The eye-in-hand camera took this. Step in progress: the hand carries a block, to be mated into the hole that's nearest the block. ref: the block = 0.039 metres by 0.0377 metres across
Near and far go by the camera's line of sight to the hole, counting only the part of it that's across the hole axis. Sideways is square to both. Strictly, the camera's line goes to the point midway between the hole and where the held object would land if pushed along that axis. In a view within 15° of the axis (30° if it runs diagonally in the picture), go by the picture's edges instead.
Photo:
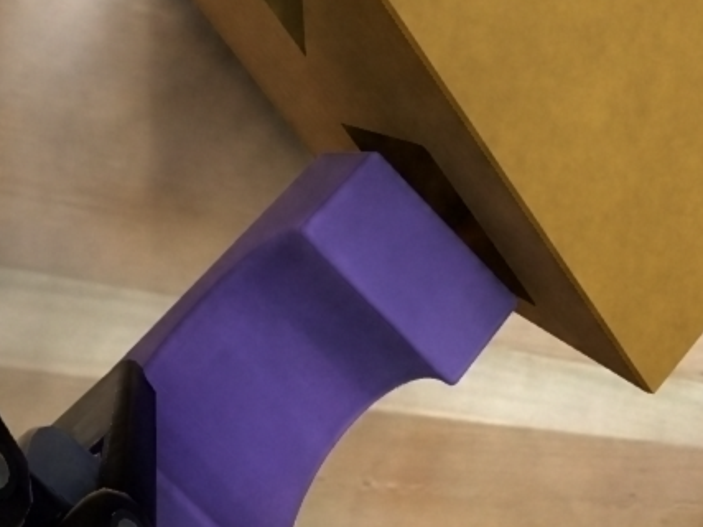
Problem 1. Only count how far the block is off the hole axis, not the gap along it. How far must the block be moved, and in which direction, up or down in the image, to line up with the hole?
0.9 mm down
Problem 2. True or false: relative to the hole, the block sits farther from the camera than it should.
False
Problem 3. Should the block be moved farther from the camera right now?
Yes
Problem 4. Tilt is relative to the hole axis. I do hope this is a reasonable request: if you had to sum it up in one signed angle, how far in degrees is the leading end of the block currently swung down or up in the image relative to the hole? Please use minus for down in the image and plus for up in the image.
+5.0°
